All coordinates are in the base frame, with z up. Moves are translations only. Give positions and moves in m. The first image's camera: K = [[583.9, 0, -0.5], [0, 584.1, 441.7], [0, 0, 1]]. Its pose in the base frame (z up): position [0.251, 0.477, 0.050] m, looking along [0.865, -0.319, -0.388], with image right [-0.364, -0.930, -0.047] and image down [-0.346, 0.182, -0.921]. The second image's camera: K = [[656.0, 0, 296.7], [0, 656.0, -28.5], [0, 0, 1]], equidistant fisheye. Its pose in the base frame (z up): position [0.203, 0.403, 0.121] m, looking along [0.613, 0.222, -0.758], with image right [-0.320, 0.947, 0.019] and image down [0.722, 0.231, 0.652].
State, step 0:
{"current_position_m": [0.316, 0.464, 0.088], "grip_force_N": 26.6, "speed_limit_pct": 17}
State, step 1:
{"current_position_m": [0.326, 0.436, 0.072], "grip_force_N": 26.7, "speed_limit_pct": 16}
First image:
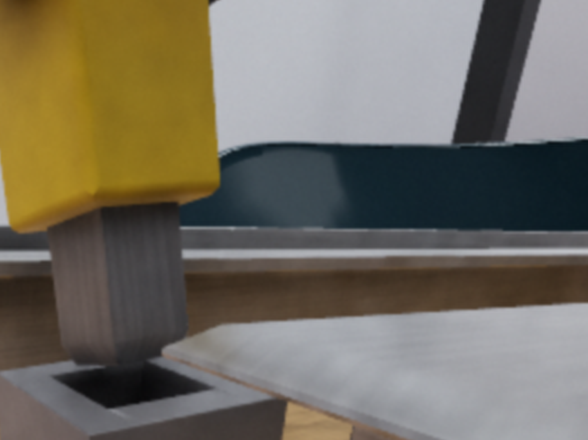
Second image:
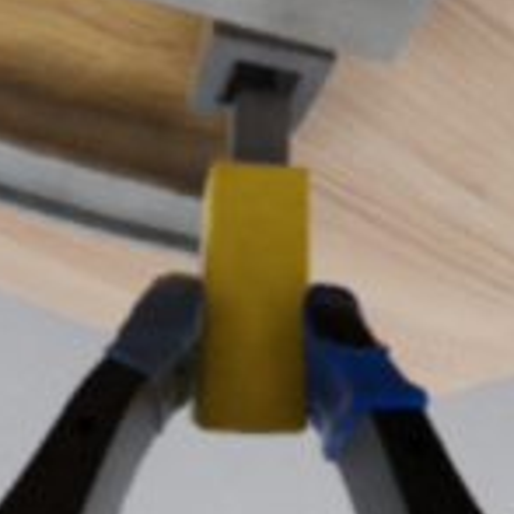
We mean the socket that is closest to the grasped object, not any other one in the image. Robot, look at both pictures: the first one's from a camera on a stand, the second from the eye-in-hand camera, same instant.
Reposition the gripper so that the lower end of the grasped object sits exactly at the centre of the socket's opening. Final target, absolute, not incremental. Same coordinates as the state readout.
[0.326, 0.436, 0.069]
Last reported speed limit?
16%
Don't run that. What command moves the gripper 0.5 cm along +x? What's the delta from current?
[0.005, 0.000, 0.000]
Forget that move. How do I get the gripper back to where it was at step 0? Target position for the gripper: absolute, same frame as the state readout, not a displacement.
[0.316, 0.464, 0.088]
